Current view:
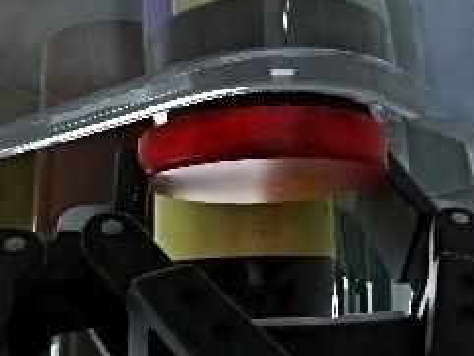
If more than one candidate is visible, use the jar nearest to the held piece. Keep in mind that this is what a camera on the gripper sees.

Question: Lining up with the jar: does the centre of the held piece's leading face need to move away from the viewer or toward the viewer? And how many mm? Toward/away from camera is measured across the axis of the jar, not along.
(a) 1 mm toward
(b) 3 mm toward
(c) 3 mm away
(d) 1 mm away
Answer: c

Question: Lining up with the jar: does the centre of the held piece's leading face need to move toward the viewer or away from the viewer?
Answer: Away

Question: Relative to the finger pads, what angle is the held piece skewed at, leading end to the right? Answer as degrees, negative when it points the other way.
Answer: 1.1

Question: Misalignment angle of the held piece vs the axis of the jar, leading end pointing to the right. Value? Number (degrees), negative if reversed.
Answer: 1.1
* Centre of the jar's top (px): (273, 138)
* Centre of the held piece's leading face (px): (262, 142)
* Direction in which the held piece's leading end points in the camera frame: [0.02, -0.95, 0.30]
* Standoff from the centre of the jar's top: 2 mm
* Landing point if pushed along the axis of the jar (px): (261, 136)
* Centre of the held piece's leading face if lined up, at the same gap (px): (273, 145)
